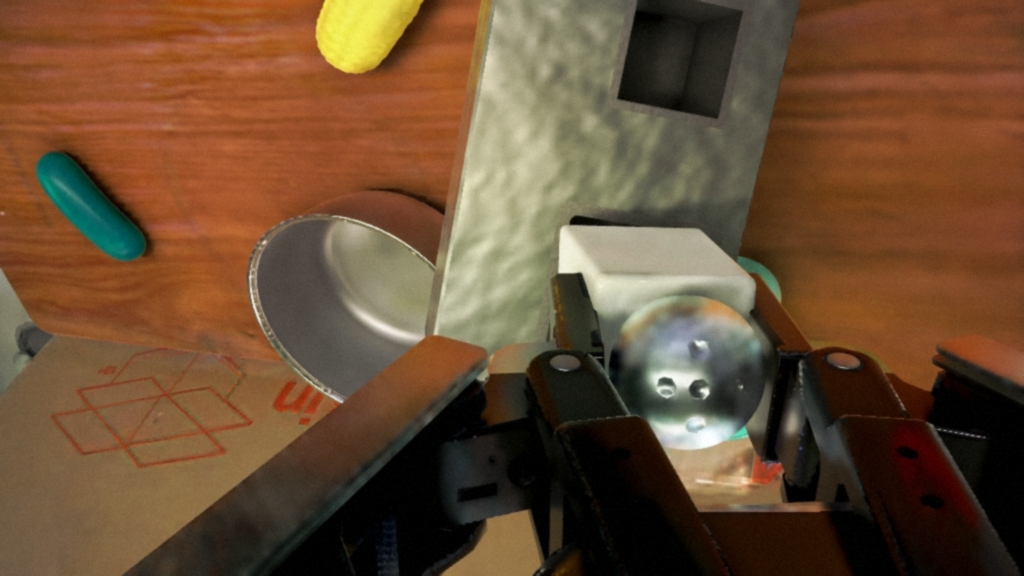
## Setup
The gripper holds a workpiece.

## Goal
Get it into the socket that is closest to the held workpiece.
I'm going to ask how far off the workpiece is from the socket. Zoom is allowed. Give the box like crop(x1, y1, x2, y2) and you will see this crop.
crop(420, 90, 850, 520)
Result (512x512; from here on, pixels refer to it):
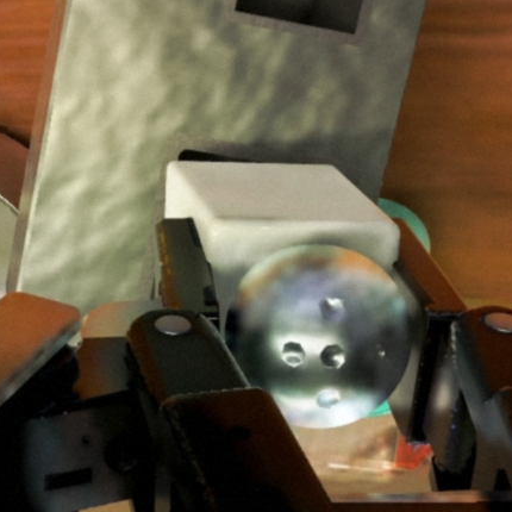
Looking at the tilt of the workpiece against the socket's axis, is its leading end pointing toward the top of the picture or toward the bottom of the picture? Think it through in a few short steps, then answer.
Leading end at [247, 245]
50 mm back along its center line: [292, 304]
If it were straight, that would be at [325, 317]
The difference has a component of 13.3 px toward the top of the picture
At about 6.07 px/mm, that's 13.3 / 6.07 = 2.2 mm
Its back end leans asin(2.2 / 50) = 3° that way, so its leading end points toward the bottom of the picture
Answer: down
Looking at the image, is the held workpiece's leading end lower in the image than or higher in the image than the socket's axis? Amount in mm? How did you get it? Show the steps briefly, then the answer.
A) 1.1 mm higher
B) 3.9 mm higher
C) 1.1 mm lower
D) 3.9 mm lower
Leading end at [247, 245], socket at [246, 246]
Gap along the axis ≈ 15.6 mm
Pushed straight in, it lands at [229, 229]
Its miss has a component of 17.1 px toward the top of the picture
Scale that way ≈ 4.36 px/mm
Offset = 17.1 / 4.36 = 3.9 mm
Answer: B
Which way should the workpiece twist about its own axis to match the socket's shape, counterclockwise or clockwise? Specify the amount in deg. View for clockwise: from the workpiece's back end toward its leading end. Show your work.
Across its leading end, its midline runs from [163, 243] to [330, 247]
Matched to the socket, that would run from [164, 230] to [328, 260]
So it's rolled about 9° counterclockwise
Answer: clockwise, 9°
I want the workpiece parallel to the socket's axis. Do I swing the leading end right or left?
left
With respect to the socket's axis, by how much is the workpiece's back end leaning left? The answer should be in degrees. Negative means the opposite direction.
6
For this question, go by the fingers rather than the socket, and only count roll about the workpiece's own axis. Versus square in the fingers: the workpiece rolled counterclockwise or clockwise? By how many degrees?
clockwise, 2°
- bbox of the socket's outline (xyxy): [146, 147, 346, 339]
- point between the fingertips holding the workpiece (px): [276, 268]
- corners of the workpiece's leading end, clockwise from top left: [166, 160], [336, 164], [325, 328], [160, 324]
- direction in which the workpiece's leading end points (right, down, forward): [-0.01, -0.17, 0.98]
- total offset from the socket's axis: 5.5 mm
